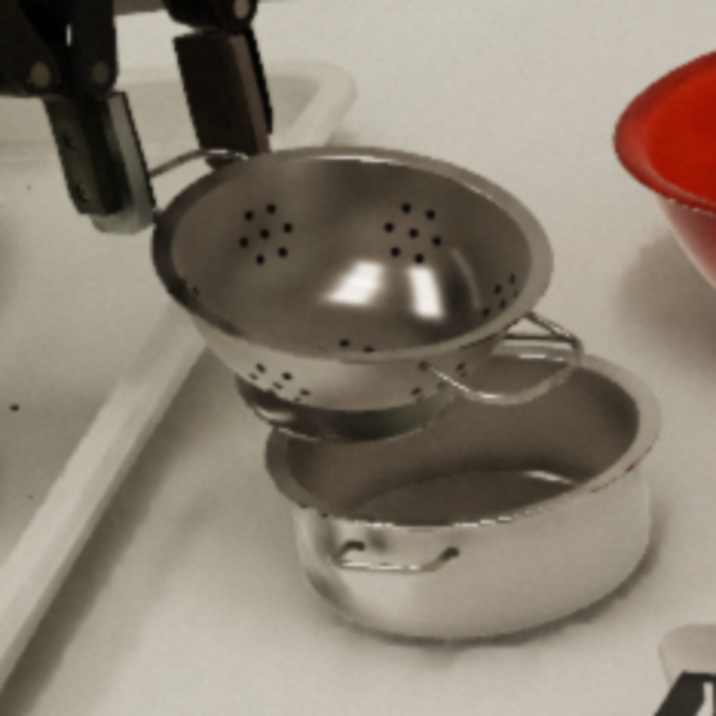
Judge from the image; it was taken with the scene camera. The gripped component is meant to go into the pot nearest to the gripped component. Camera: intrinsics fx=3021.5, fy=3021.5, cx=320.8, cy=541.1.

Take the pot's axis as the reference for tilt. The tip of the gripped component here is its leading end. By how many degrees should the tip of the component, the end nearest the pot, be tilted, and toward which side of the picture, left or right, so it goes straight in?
9° to the right

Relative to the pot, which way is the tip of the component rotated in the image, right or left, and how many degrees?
Left, 9 degrees

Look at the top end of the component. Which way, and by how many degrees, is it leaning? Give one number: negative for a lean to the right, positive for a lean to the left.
-9°

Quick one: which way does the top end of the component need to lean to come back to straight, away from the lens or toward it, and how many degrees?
Away from the lens, 10°

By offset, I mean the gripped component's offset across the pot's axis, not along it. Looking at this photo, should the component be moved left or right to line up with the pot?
It should be moved right.

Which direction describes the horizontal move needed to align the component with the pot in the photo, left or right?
Right

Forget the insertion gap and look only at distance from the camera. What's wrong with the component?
Too far from the camera.

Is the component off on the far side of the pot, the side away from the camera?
Yes
